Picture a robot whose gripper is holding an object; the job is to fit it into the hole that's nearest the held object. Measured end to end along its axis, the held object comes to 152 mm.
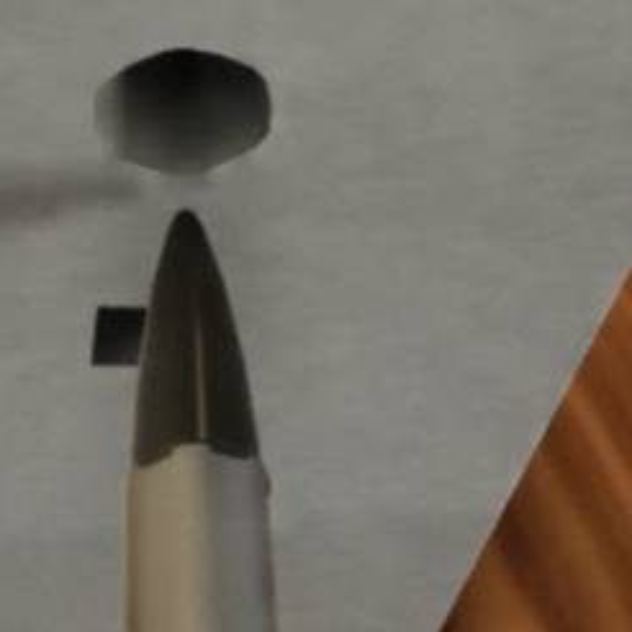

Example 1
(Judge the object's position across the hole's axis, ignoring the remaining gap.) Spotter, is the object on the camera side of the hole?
No
